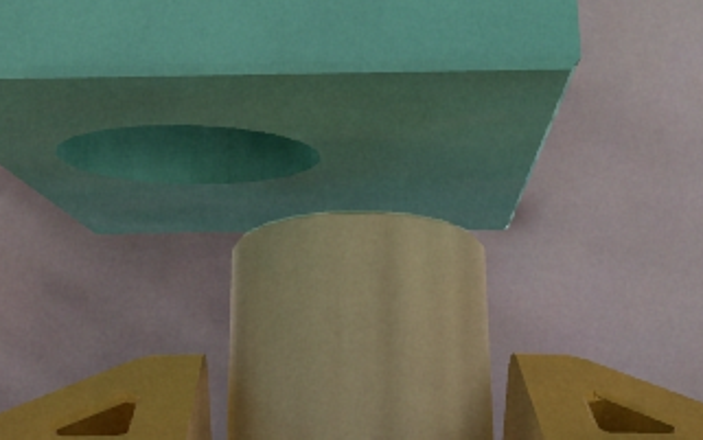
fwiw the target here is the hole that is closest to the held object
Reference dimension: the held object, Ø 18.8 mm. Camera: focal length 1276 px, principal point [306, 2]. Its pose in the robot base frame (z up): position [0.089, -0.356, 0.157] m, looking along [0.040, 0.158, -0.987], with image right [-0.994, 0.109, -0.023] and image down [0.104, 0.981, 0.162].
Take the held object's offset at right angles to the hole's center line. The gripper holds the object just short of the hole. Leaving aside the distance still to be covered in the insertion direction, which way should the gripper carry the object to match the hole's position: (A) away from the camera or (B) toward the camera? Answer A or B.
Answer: B
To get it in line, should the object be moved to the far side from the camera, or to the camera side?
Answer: To the camera side, 1.7 mm.
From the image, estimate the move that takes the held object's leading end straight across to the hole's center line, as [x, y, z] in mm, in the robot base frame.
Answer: [12.6, -2.4, 2.1]
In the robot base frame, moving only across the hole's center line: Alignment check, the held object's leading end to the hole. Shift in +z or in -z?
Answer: +z
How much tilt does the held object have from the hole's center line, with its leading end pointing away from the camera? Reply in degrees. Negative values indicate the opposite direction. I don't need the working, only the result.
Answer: 7
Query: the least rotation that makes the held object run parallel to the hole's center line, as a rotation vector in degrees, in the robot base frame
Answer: [-7, 1, 0]
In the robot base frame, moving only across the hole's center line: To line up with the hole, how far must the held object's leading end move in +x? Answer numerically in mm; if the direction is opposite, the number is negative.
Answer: 12.6
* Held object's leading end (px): [358, 246]
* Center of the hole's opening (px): [188, 157]
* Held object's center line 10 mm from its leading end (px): [359, 382]
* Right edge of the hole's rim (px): [321, 158]
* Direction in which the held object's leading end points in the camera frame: [0.01, -0.89, 0.45]
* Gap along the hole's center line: 6.3 mm
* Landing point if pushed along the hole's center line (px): [357, 164]
